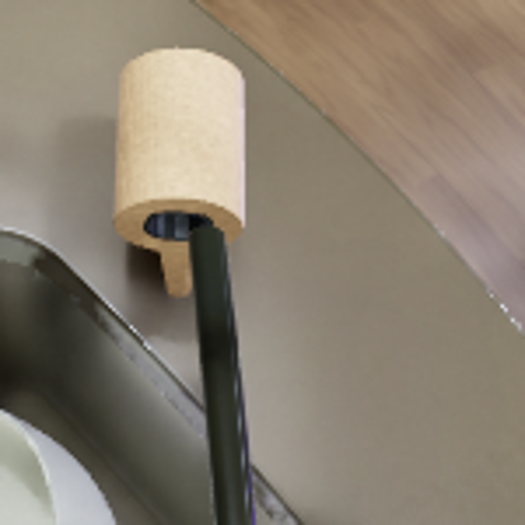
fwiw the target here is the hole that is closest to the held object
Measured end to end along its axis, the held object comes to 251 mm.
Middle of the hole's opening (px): (178, 226)
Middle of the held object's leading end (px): (205, 234)
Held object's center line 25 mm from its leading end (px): (216, 325)
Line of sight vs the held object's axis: 50 deg
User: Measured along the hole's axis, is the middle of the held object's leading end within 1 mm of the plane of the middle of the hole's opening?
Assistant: No
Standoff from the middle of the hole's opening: 7.0 mm
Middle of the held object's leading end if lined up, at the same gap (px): (178, 252)
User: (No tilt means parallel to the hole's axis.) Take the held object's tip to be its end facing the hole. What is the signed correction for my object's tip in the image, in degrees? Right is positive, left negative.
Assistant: 5°
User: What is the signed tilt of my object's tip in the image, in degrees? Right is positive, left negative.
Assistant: -5°
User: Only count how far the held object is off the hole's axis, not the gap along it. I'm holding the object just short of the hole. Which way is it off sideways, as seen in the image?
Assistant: Right.
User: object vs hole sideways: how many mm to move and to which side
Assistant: 5.9 mm, left
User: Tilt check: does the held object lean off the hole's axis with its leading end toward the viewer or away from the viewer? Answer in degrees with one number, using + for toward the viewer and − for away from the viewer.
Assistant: -13
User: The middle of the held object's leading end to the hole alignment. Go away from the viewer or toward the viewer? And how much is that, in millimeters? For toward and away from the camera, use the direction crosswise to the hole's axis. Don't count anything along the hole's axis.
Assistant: Away, 9.8 mm
